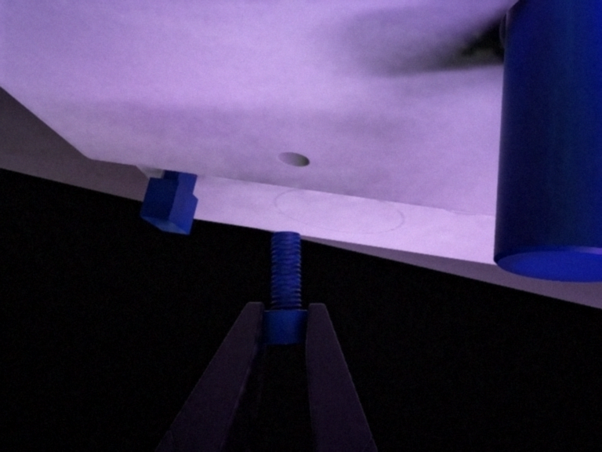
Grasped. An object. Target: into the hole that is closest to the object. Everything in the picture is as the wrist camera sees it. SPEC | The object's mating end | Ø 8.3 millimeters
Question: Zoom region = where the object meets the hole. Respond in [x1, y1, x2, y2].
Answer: [160, 130, 440, 410]
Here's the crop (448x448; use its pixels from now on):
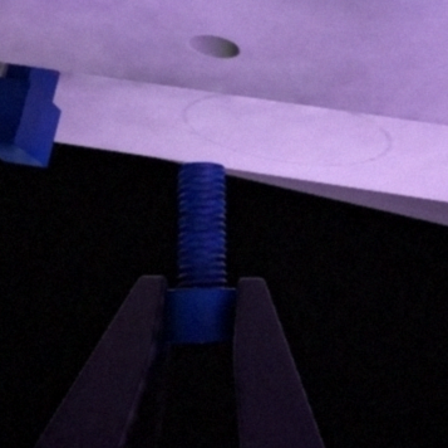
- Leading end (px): [201, 167]
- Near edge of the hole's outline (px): [215, 37]
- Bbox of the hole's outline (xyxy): [188, 35, 238, 59]
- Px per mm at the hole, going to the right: 5.7
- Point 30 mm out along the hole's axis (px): [181, 213]
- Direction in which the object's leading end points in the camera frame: [-0.02, -0.97, 0.26]
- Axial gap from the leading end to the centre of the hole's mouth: 21.7 mm
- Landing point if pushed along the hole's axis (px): [223, 50]
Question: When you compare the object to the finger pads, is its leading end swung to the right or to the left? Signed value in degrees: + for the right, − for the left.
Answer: -2
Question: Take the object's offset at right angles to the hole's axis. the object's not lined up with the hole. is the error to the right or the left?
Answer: to the right
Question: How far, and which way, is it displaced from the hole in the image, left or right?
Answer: 1.8 mm right
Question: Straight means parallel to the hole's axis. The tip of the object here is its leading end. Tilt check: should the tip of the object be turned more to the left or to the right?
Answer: right
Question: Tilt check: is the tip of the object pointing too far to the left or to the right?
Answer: left
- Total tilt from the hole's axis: 11 deg
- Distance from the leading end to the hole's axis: 1.8 mm
